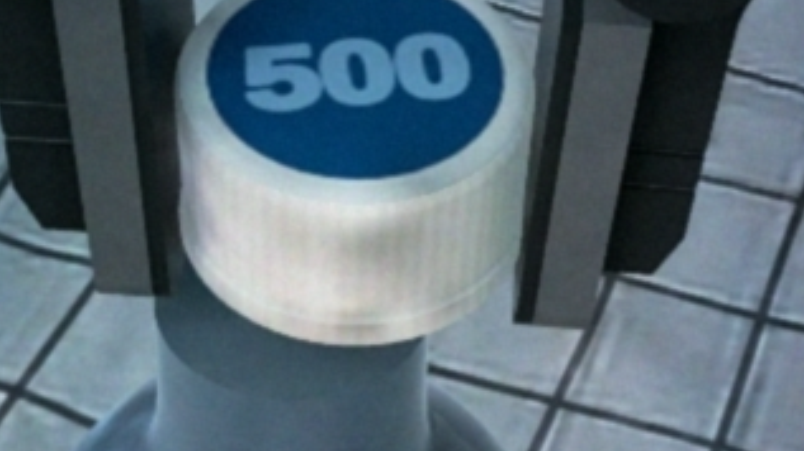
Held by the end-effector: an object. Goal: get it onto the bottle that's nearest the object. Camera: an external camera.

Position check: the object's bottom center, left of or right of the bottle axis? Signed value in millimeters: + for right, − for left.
5
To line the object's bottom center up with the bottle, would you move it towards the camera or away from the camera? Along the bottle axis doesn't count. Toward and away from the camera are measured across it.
Towards
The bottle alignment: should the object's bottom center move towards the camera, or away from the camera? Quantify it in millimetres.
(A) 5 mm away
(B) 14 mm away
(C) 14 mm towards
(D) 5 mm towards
D
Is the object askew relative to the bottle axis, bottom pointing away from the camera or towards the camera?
Away
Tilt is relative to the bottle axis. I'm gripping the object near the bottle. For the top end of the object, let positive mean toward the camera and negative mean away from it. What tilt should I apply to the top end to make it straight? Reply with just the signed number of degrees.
-6.7
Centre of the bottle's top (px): (292, 301)
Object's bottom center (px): (352, 213)
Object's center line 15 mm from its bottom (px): (355, 90)
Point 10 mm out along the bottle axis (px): (293, 217)
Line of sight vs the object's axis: 43.2°
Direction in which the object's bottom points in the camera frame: [-0.03, 0.57, 0.82]
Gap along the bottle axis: 6 mm
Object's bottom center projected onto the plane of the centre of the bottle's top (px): (351, 265)
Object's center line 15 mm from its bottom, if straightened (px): (357, 76)
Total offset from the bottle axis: 7 mm
